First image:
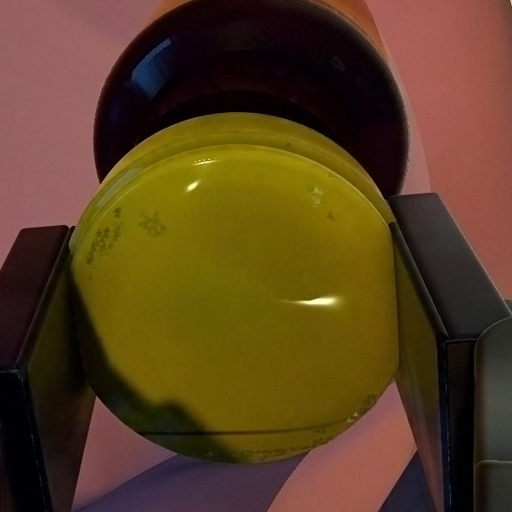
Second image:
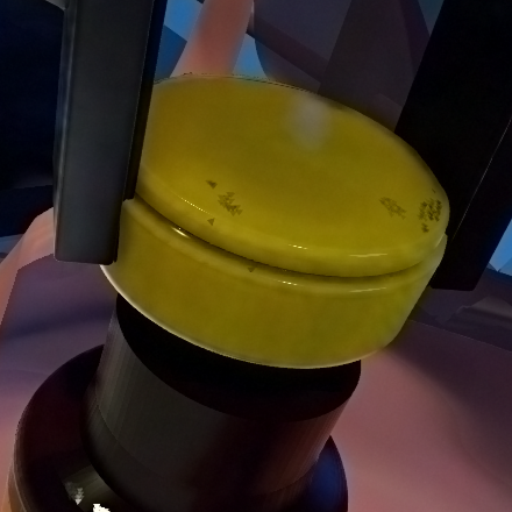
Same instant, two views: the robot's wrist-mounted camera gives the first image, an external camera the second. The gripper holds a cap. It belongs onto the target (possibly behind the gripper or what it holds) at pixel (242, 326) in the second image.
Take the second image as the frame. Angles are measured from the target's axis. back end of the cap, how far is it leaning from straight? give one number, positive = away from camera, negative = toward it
-1.9°

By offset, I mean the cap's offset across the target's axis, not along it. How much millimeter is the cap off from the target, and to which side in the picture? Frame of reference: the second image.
1.9 mm to the left

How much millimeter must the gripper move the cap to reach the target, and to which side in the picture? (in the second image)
1.9 mm to the right

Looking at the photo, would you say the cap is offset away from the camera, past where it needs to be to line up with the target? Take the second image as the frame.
Yes

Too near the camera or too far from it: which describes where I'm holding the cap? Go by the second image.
Too far from it.

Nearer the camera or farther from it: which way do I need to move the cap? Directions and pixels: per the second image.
Nearer the camera.

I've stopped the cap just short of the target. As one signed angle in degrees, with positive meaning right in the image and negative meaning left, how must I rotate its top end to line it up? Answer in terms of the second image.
2.6°

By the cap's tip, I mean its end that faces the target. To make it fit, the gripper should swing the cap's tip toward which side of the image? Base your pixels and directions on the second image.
Left
